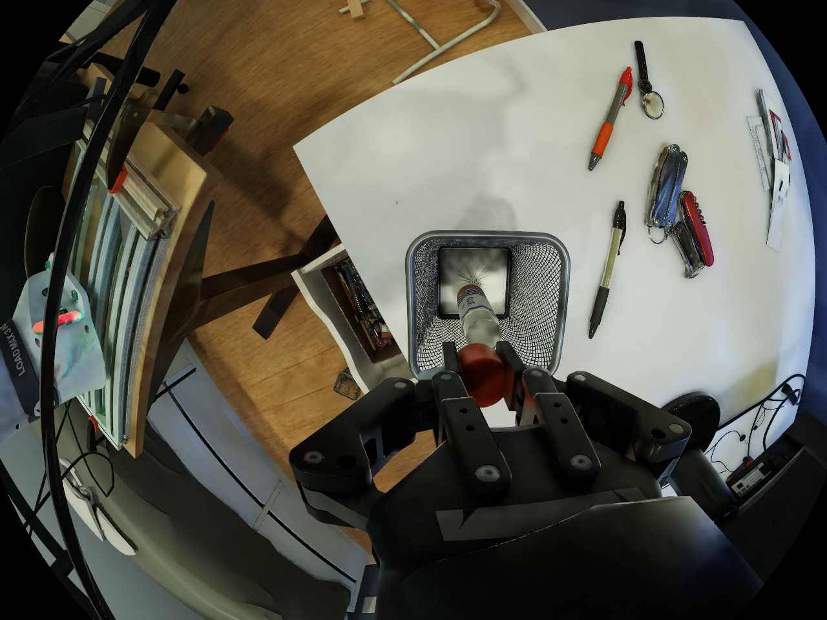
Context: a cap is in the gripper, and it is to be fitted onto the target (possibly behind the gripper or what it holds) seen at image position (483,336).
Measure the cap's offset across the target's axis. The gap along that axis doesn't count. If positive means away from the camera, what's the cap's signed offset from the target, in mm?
+3.9 mm
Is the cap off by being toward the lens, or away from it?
Away from the lens, 3.9 mm.
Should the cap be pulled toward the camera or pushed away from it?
pulled
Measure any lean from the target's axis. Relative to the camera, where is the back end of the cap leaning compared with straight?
Toward the camera
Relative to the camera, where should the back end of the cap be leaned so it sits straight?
Away from the camera
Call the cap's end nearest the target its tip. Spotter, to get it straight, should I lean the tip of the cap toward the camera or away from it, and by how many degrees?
Toward the camera, 4°
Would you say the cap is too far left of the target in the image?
Yes
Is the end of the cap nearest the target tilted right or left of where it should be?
left
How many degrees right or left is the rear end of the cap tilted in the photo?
5° right.
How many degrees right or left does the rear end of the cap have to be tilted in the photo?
5° left.
